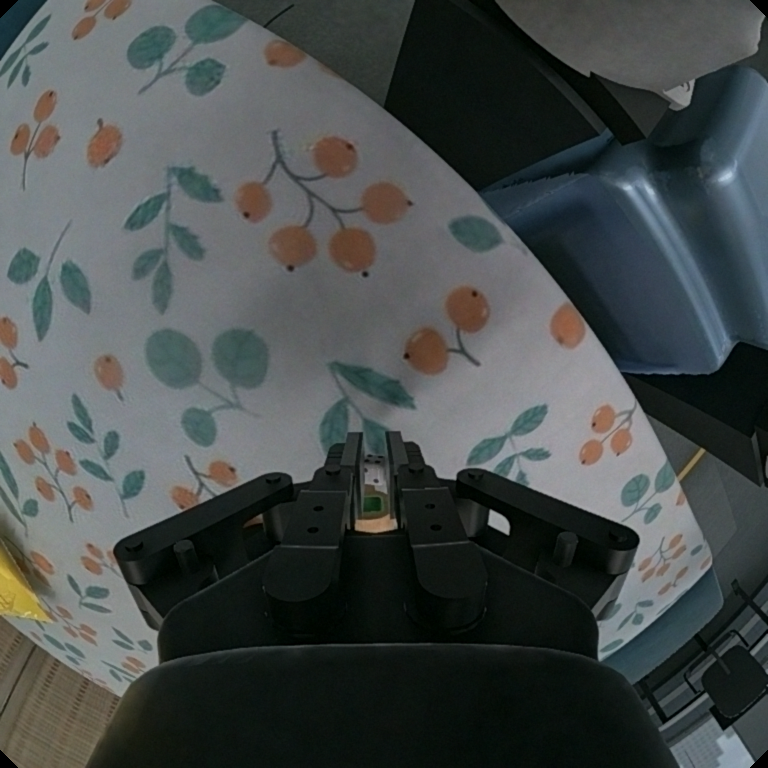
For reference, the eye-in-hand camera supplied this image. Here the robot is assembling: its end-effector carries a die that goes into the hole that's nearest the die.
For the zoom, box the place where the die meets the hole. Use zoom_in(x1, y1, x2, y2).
zoom_in(310, 450, 410, 550)
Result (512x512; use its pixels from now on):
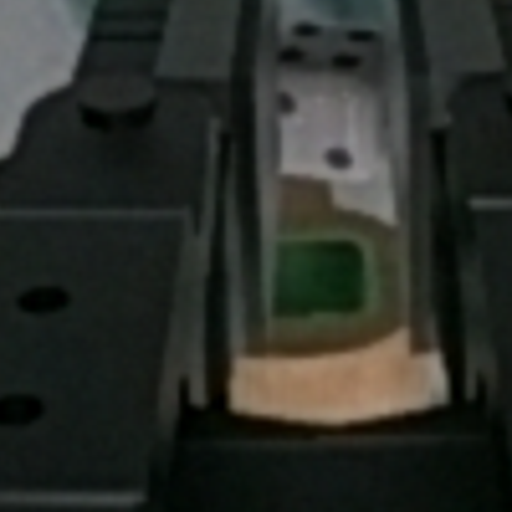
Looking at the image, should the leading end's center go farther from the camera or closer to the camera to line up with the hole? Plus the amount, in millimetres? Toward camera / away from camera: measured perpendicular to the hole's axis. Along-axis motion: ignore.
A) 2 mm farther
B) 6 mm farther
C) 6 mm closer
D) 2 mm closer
A
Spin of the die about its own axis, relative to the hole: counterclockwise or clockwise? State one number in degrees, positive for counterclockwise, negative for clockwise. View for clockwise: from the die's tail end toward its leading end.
-20
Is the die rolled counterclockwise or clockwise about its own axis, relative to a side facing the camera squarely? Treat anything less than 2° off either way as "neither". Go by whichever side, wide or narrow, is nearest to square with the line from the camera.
clockwise
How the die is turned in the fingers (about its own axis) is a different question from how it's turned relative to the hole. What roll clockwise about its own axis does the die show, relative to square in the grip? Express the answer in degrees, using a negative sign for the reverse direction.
+16
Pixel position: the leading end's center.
(330, 153)
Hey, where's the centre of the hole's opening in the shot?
(303, 277)
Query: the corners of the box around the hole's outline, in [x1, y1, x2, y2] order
[238, 237, 371, 318]
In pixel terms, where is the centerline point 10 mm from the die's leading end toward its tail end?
(326, 54)
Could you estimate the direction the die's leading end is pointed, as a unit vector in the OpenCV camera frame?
[0.02, 0.96, 0.29]
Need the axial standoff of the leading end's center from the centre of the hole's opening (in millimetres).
15 mm
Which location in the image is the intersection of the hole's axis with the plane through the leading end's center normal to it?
(299, 141)
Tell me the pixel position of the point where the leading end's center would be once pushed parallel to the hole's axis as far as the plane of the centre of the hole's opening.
(333, 290)
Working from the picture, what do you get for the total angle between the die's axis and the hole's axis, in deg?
2°
